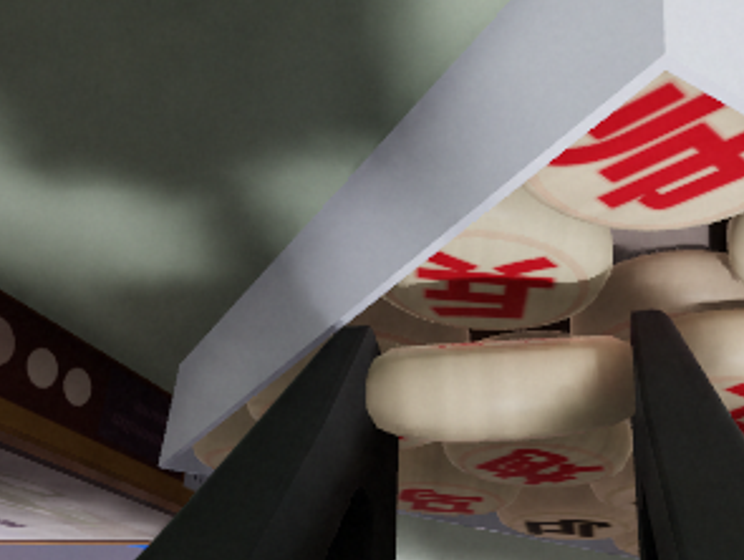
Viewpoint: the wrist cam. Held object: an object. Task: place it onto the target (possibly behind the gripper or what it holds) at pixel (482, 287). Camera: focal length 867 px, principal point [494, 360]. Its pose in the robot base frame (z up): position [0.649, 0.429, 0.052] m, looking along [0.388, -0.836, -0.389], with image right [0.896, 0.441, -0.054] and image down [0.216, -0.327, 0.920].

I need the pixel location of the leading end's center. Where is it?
[502, 342]
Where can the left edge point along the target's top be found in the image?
[362, 280]
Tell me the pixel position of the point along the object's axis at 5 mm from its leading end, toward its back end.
[505, 394]
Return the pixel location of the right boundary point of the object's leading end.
[634, 334]
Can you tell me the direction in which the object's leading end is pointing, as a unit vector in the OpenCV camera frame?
[-0.06, -1.00, -0.04]
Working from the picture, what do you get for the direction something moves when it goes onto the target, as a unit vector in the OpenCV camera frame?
[0.05, -0.92, 0.39]
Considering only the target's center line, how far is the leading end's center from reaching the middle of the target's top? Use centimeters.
0.8 cm
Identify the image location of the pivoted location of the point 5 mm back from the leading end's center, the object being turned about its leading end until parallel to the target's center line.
[499, 390]
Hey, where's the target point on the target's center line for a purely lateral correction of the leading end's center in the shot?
[478, 359]
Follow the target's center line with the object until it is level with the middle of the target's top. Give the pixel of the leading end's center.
[506, 268]
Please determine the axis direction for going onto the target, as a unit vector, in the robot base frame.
[0.00, 0.00, -1.00]
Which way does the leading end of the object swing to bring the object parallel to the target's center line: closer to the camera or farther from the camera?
farther
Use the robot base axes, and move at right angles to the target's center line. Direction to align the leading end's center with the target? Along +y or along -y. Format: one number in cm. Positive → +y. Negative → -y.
-0.5
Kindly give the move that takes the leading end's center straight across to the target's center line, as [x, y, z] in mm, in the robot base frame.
[-0.2, -5.1, 0.0]
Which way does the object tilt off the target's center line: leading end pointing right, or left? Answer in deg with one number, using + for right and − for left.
-7
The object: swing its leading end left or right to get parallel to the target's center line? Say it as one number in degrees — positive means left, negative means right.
-7
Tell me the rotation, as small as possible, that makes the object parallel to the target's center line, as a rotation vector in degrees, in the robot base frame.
[-20, -17, 0]
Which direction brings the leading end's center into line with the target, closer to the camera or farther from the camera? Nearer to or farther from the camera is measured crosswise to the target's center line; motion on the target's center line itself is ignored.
farther
